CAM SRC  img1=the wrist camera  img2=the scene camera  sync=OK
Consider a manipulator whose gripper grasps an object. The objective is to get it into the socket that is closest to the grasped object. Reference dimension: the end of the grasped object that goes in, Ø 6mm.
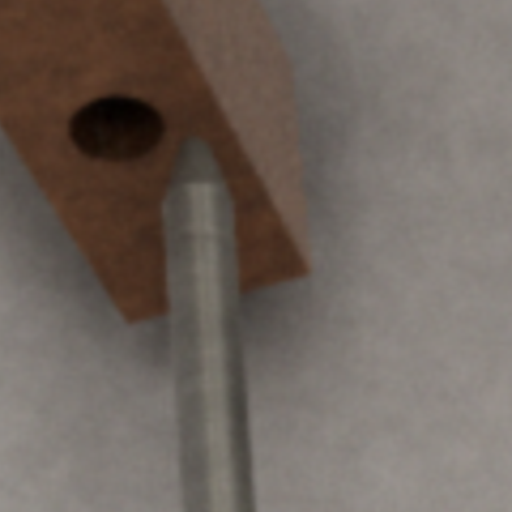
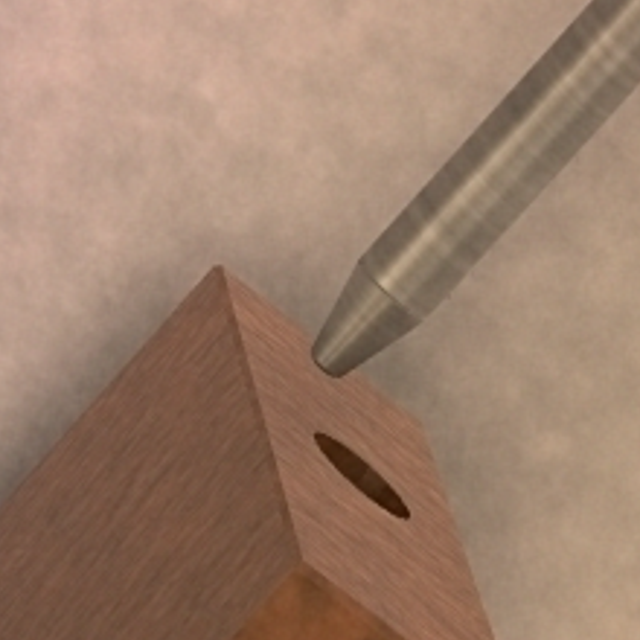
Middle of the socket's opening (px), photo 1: (116, 128)
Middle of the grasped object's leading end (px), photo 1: (193, 145)
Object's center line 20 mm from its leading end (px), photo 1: (205, 322)
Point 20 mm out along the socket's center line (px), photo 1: (127, 305)
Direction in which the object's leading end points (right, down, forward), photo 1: [-0.08, -0.85, 0.52]
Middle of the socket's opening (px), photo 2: (362, 475)
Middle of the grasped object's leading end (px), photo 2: (322, 366)
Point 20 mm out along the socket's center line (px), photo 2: (561, 253)
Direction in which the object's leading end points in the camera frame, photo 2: [-0.67, 0.73, 0.17]
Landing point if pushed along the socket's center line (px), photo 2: (282, 411)
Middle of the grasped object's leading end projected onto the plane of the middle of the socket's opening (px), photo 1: (191, 110)
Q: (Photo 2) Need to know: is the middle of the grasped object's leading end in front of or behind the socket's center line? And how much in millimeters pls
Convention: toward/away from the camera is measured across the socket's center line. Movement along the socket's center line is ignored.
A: 1.7 mm in front
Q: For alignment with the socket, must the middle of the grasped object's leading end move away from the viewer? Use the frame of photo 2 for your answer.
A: Yes
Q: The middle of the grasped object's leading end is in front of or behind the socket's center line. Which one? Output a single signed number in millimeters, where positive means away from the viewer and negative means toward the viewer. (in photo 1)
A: -1.8
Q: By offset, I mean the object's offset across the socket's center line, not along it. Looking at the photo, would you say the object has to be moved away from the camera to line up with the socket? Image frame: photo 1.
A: Yes
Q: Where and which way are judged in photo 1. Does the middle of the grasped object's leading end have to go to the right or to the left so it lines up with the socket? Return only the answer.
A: Left
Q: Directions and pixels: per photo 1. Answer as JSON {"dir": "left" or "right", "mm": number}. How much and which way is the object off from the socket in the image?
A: {"dir": "right", "mm": 6.7}
